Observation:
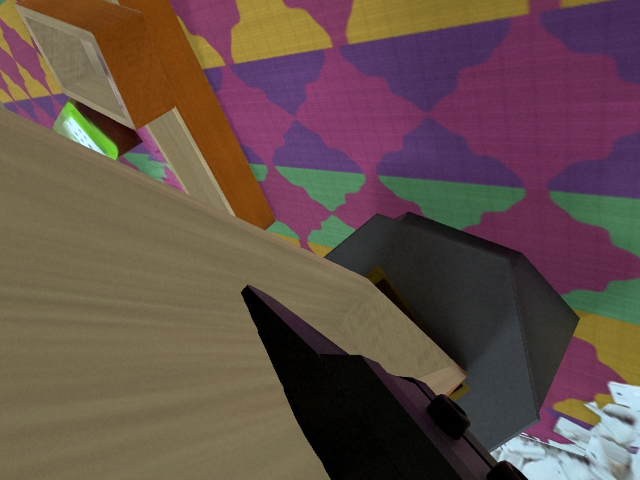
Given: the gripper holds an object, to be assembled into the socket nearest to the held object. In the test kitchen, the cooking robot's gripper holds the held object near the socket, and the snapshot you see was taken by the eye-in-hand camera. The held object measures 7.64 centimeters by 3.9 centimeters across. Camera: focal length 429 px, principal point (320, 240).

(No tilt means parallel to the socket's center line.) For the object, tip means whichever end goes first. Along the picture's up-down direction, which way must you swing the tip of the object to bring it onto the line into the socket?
Downward
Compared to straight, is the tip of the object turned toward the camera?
No
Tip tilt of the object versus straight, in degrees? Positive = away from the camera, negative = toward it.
+2.4°
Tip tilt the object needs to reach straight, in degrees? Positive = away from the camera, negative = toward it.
-2.4°
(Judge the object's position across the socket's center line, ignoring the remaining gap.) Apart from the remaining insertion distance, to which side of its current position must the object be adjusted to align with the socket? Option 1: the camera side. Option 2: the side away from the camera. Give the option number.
2
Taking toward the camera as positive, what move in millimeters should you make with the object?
-1.5 mm
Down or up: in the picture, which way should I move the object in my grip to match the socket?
up
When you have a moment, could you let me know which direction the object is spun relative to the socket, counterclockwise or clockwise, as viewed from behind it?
Counterclockwise
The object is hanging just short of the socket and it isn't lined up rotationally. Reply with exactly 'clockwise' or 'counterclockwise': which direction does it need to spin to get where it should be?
clockwise
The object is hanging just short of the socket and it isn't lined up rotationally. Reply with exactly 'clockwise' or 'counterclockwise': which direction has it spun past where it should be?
counterclockwise
